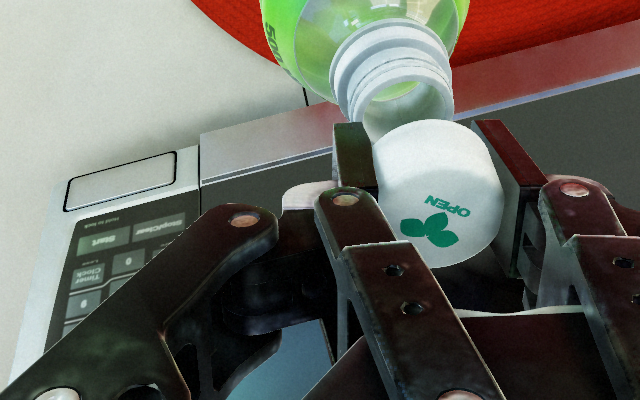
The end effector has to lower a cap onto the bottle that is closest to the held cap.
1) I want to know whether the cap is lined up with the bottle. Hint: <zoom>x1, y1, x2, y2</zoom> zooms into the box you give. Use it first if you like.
<zoom>270, 40, 530, 300</zoom>
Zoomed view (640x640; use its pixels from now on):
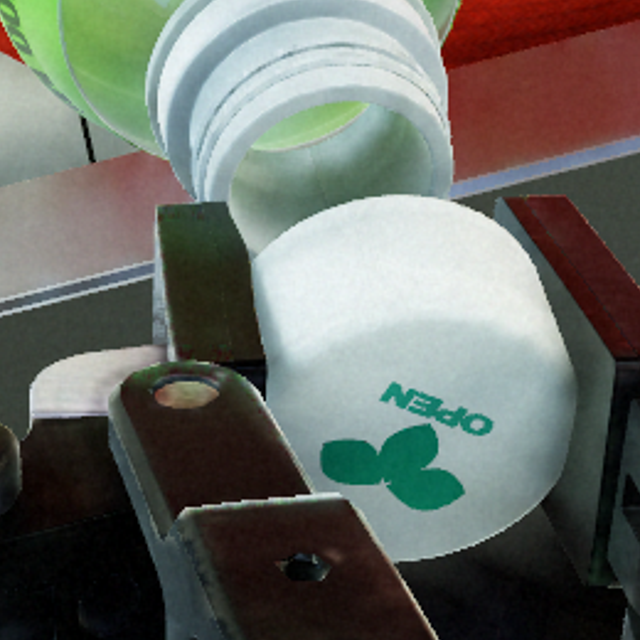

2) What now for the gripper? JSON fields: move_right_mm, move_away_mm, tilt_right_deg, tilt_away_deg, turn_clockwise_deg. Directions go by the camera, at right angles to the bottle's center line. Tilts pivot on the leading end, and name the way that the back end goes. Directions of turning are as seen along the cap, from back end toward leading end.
{"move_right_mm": -0.1, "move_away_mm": 0.1, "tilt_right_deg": 3, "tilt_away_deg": 5, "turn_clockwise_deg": 0}

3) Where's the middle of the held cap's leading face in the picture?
(379, 324)

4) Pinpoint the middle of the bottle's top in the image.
(332, 190)

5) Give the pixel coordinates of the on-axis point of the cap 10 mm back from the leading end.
(397, 392)

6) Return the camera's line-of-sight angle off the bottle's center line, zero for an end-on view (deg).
39°

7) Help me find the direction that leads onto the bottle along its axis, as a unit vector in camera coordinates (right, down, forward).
[-0.12, -0.68, 0.72]

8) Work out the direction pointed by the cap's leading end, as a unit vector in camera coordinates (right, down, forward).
[-0.05, -0.63, 0.77]

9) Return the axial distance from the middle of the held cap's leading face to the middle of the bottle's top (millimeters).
21 mm

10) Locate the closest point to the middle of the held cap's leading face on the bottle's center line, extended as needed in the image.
(379, 325)
